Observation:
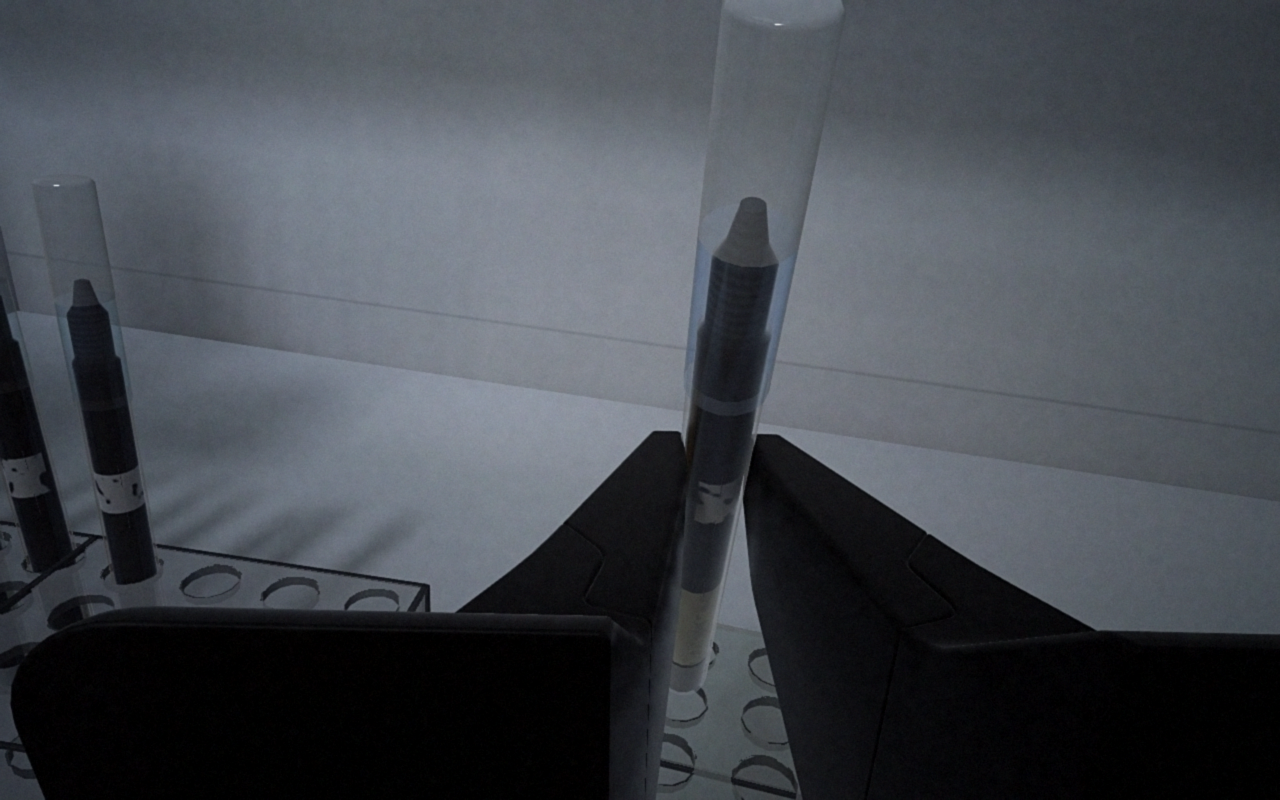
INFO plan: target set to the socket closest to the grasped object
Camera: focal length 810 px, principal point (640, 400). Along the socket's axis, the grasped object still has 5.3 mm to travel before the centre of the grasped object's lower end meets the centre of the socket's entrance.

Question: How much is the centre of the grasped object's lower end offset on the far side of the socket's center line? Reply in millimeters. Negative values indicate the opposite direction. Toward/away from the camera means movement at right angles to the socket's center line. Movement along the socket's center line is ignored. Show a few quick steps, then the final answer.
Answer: Leading end at (682, 671), socket at (678, 698)
Gap along the axis ≈ 5.3 mm
Pushed straight in, it lands at (680, 692)
Its miss has a component of 6.3 px further from the camera
Scale that way ≈ 3.62 px/mm
Offset = 6.3 / 3.62 = 1.7 mm
=> 1.7
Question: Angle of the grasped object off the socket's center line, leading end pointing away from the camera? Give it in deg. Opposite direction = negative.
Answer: 25
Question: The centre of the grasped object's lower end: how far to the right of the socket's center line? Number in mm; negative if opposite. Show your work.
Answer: Leading end at (682, 671), socket at (678, 698)
Gap along the axis ≈ 5.3 mm
Pushed straight in, it lands at (680, 692)
Its miss has a component of 1.2 px to the right
Scale that way ≈ 4.97 px/mm
Offset = 1.2 / 4.97 = 0.2 mm
=> 0.2
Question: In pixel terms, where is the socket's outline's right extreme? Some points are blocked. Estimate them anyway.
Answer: (707, 702)
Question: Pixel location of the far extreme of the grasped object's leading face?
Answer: (685, 649)
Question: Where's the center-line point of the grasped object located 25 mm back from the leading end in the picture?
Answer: (691, 615)
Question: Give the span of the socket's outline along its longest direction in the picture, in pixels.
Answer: 58
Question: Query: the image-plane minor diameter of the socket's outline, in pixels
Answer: 42
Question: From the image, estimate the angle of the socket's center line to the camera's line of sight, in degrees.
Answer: 46
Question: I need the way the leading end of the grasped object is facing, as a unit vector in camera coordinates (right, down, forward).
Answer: [-0.02, 0.66, 0.75]
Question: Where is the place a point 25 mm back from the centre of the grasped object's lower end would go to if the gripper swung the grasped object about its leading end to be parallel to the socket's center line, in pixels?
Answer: (695, 568)
